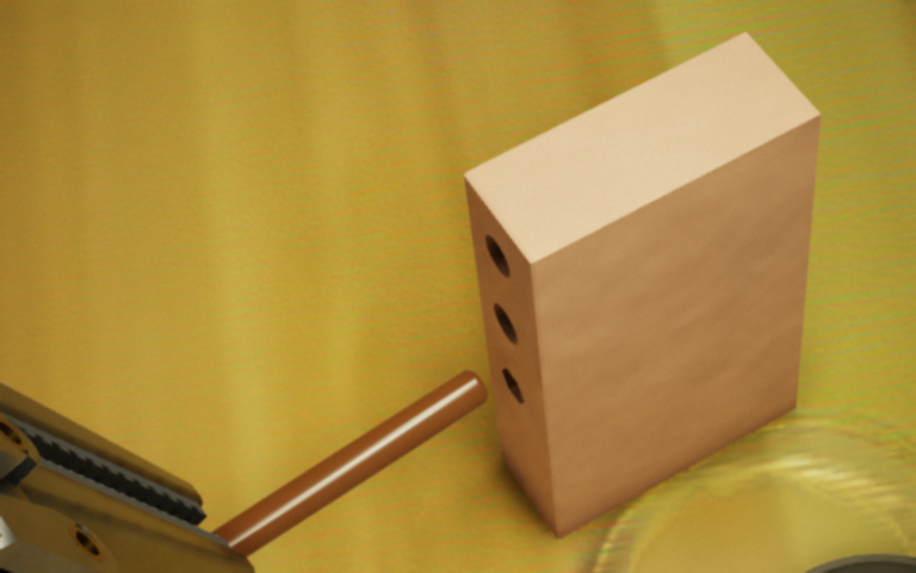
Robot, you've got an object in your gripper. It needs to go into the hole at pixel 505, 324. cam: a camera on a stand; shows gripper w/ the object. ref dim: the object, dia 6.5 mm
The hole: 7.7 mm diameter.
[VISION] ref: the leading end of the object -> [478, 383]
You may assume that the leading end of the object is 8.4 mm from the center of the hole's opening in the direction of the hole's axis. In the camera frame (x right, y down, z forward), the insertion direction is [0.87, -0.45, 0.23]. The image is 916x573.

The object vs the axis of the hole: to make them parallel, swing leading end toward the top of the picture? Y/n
no
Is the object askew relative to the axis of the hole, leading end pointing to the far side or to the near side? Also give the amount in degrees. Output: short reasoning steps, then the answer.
Leading end at [478, 383]
30 mm back along its center line: [326, 481]
If it were straight, that would be at [317, 469]
The difference has a component of 1.6 px to the near side
At about 0.81 px/mm, that's 1.6 / 0.81 = 2.0 mm
Its rear end leans asin(2.0 / 30) = 4° that way, so its leading end points to the far side
=> 4 degrees to the far side
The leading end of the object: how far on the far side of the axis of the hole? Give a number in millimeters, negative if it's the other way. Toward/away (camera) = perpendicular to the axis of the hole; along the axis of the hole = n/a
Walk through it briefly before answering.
Leading end at [478, 383], hole at [505, 324]
Gap along the axis ≈ 8.4 mm
Pushed straight in, it lands at [522, 360]
Its miss has a component of 1.8 px to the far side
Scale that way ≈ 1.44 px/mm
Offset = 1.8 / 1.44 = 1.2 mm
=> 1.2
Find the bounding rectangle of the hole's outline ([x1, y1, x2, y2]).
[493, 303, 517, 344]
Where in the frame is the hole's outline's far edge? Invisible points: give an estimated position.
[500, 326]
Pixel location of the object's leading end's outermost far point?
[474, 386]
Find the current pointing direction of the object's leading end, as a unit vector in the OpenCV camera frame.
[0.81, -0.51, 0.29]
